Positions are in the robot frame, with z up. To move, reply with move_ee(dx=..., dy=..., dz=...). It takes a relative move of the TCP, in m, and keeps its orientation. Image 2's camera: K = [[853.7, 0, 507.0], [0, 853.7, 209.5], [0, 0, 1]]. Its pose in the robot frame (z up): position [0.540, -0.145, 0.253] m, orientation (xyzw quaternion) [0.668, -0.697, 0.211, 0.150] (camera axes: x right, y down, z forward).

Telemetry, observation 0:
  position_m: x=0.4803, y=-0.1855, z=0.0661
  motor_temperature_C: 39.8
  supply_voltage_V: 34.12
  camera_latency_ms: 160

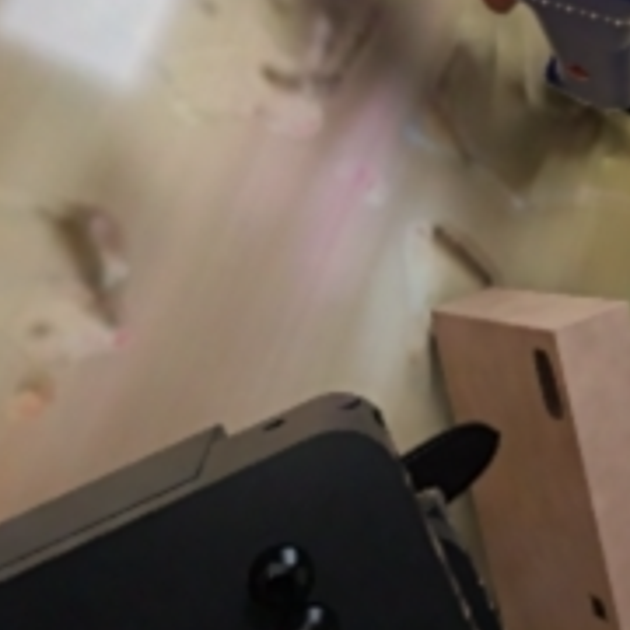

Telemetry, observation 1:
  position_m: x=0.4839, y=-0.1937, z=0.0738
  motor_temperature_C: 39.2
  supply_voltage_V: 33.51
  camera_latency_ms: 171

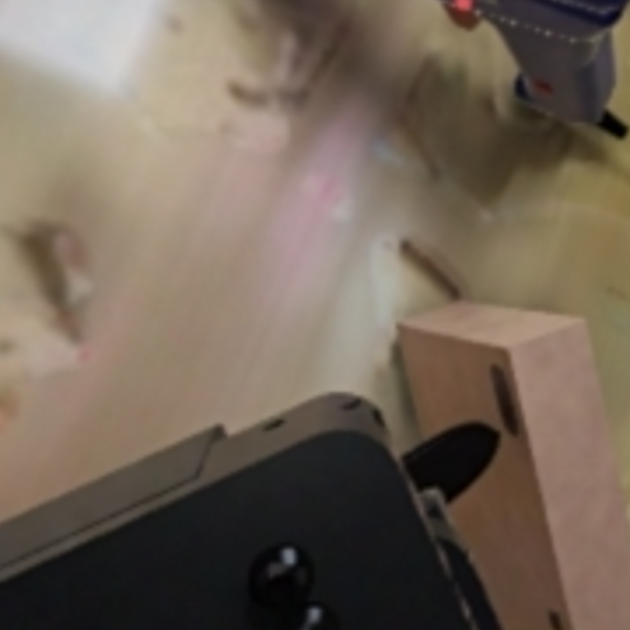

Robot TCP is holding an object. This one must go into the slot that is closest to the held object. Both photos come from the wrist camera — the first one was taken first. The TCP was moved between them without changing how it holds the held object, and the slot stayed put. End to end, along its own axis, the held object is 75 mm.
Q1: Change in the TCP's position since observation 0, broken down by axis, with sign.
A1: x=0.0036, y=-0.0082, z=0.0077
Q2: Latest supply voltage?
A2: 33.51 V
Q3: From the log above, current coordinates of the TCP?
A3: x=0.4839, y=-0.1937, z=0.0738
